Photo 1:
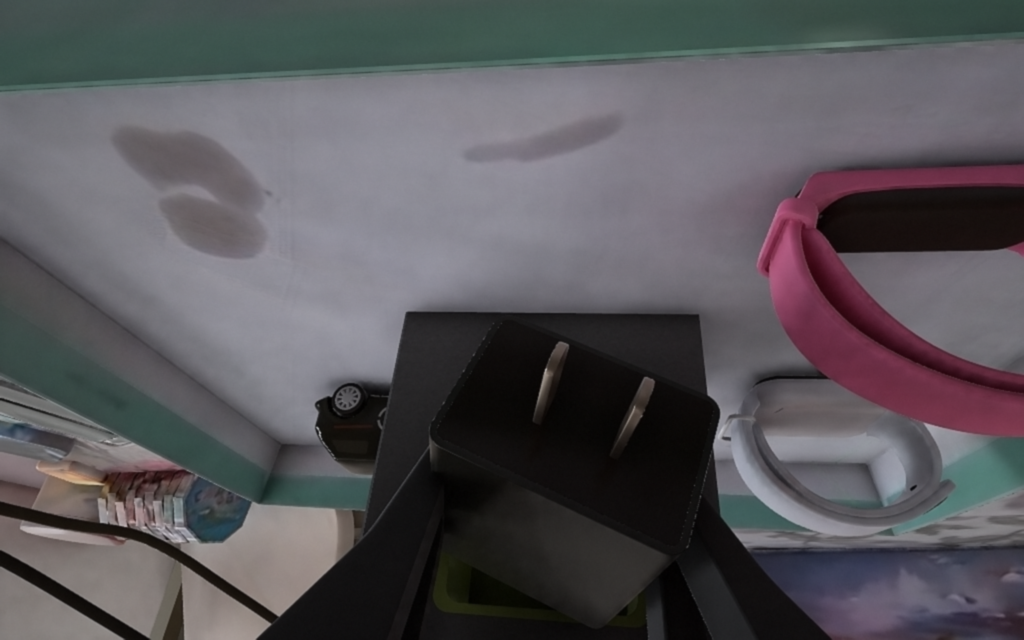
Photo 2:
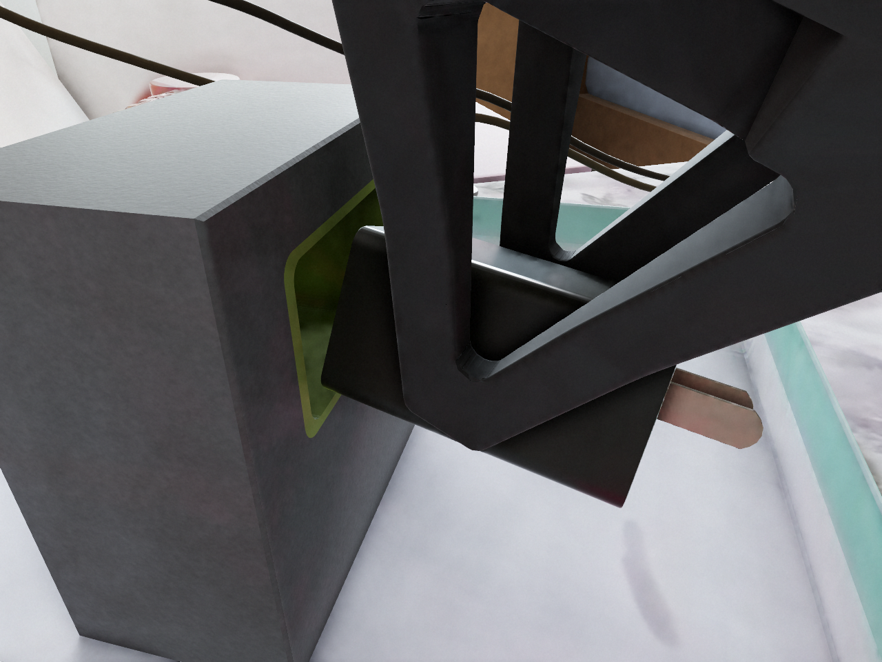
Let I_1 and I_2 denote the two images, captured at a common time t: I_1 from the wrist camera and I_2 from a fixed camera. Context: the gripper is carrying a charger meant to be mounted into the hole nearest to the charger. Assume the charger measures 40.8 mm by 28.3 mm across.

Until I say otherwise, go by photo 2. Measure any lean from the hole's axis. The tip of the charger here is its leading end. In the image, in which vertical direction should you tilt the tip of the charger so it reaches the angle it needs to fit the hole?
Down
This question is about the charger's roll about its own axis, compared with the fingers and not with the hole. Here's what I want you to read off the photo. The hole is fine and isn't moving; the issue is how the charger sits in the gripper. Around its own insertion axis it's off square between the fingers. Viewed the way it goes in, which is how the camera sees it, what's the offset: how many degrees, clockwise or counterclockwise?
19.3 degrees clockwise
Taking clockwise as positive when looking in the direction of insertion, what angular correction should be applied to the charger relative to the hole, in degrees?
-20.0°
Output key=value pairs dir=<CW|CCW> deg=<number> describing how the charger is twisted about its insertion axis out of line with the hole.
dir=CW deg=20.0
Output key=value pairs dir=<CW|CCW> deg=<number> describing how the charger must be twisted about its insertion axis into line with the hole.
dir=CCW deg=20.0
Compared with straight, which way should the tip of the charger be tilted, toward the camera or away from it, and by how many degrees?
Toward the camera, 5.2°
